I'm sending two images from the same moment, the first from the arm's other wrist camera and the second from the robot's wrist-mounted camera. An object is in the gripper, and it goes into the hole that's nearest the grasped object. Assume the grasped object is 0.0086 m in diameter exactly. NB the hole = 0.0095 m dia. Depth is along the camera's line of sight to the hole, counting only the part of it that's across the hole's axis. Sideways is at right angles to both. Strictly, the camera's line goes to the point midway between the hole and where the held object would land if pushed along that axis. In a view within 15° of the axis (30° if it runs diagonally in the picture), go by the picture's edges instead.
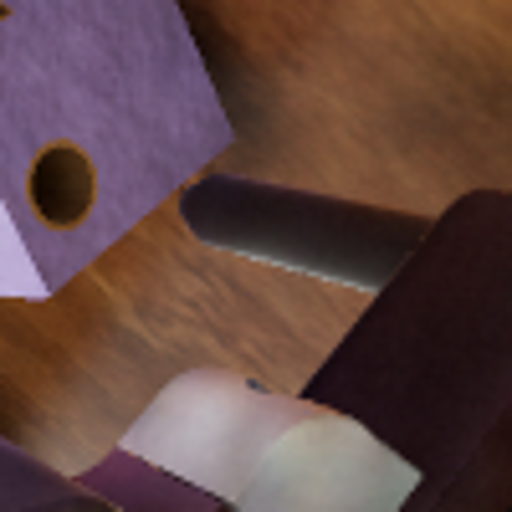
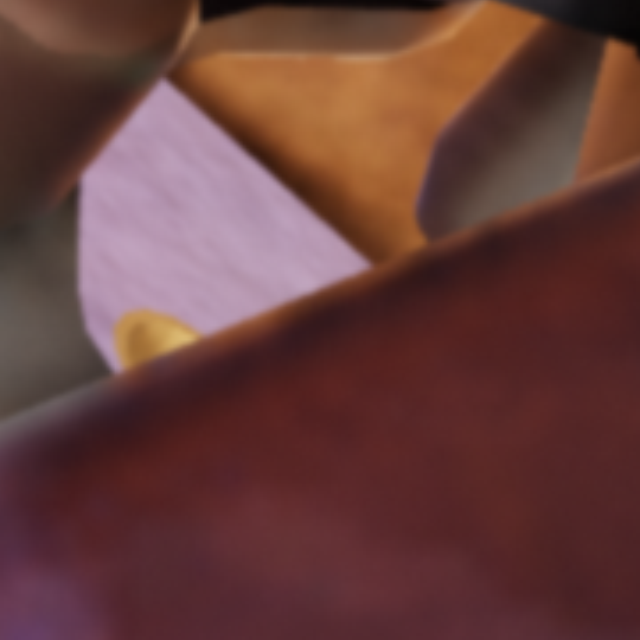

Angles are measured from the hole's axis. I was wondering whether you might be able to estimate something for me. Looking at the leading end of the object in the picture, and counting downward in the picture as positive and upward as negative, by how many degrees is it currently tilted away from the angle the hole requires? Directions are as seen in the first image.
-7°

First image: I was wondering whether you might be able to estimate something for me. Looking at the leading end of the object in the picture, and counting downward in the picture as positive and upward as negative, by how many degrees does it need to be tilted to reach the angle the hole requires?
+7°

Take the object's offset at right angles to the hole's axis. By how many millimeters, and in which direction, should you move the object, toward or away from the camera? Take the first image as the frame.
6.6 mm toward the camera

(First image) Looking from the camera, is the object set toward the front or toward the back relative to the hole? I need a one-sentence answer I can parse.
It is set toward the back.

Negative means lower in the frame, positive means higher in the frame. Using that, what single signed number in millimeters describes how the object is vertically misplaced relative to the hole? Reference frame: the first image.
-2.5 mm

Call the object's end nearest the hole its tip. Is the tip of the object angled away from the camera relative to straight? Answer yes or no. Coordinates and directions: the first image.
yes

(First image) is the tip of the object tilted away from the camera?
yes
